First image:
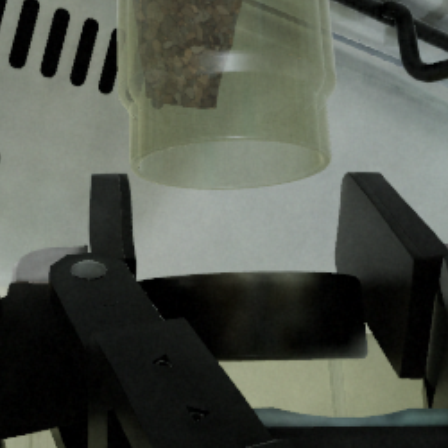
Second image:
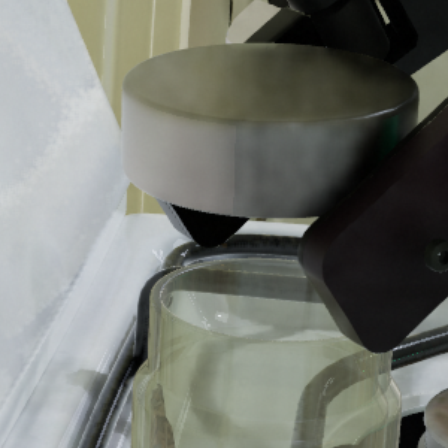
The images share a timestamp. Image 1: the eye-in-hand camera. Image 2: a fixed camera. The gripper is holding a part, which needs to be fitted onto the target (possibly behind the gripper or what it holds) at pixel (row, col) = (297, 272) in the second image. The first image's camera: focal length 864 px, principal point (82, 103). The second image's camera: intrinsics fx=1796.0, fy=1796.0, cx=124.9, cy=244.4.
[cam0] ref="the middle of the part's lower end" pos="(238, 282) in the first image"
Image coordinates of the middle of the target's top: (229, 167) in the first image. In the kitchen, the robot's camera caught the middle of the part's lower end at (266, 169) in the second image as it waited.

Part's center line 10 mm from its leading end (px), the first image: (242, 338)
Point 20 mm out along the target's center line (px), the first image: (234, 273)
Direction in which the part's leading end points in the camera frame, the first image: [-0.02, -0.96, 0.29]
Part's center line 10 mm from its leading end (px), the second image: (269, 105)
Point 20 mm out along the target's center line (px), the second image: (278, 173)
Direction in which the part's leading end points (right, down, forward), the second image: [0.00, 0.93, 0.36]
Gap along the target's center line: 21.3 mm
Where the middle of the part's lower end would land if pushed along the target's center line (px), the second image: (260, 302)
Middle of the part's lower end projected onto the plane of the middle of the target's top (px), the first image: (232, 171)
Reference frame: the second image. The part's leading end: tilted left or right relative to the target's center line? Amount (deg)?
Right, 1°
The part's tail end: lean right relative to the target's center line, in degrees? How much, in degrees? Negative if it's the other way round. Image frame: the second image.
-1
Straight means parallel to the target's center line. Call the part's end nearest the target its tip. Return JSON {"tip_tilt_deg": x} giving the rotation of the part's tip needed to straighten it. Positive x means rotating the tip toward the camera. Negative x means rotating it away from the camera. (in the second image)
{"tip_tilt_deg": 2}
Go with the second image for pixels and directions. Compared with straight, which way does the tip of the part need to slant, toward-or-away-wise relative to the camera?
Toward the camera
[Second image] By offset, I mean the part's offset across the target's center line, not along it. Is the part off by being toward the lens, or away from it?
Toward the lens, 2.5 mm.
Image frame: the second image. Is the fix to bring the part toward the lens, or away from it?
Away from the lens, 2.5 mm.
